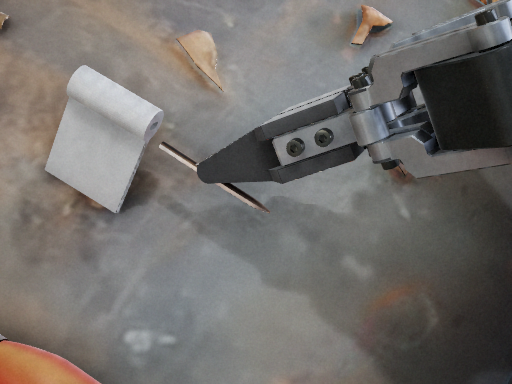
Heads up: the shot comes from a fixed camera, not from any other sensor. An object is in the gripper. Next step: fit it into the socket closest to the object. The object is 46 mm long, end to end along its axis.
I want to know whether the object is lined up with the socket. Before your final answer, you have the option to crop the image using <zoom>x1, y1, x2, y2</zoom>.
<zoom>110, 90, 210, 190</zoom>
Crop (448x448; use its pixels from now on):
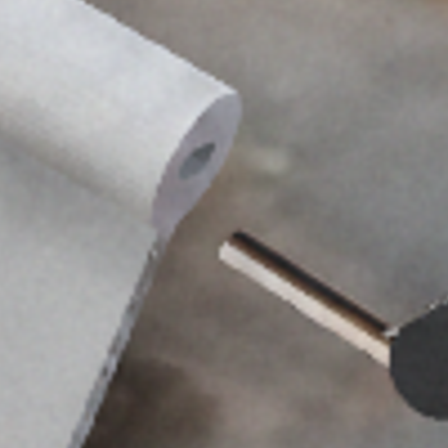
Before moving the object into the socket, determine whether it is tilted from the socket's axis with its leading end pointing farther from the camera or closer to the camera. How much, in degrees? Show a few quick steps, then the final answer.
Leading end at (230, 241)
10 mm back along its center line: (334, 307)
If it were straight, that would be at (335, 304)
The difference has a component of 0.2 px farther from the camera
At about 3.21 px/mm, that's 0.2 / 3.21 = 0.1 mm
Its tail end leans asin(0.1 / 10) = 1° that way, so its leading end points closer to the camera
Final answer: Closer, 1 degree
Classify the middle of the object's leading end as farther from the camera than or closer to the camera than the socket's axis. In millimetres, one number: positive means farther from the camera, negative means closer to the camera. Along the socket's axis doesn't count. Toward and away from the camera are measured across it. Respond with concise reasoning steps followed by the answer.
Leading end at (230, 241), socket at (196, 161)
Gap along the axis ≈ 4.3 mm
Pushed straight in, it lands at (185, 215)
Its miss has a component of 17.6 px farther from the camera
Scale that way ≈ 3.82 px/mm
Offset = 17.6 / 3.82 = 4.6 mm
Final answer: 4.6
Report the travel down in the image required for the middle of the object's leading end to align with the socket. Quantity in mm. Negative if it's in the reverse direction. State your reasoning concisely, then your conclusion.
Leading end at (230, 241), socket at (196, 161)
Gap along the axis ≈ 4.3 mm
Pushed straight in, it lands at (185, 215)
Its miss has a component of 51.5 px down in the image
Scale that way ≈ 12.71 px/mm
Offset = 51.5 / 12.71 = 4.1 mm
Final answer: -4.1
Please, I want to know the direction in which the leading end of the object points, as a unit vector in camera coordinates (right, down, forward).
[-0.84, -0.53, 0.15]
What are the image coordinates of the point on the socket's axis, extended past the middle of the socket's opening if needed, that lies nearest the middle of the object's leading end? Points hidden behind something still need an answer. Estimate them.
(241, 188)
